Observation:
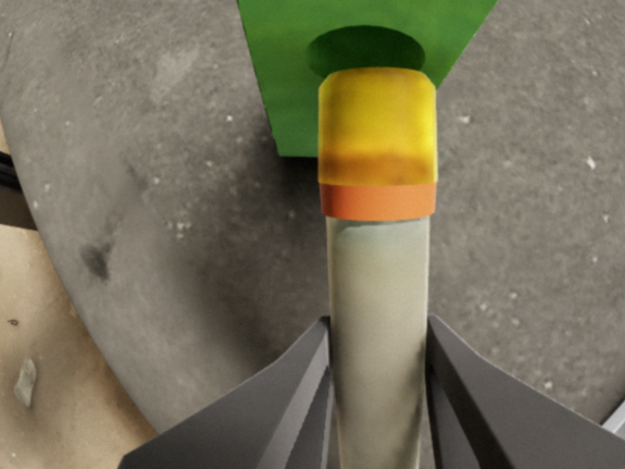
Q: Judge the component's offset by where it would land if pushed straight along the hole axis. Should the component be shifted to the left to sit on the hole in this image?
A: Yes
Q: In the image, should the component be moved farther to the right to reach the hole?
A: No
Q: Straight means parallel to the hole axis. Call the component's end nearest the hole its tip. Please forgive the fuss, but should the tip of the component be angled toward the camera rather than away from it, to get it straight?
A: No
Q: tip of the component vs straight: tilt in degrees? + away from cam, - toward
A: -18°
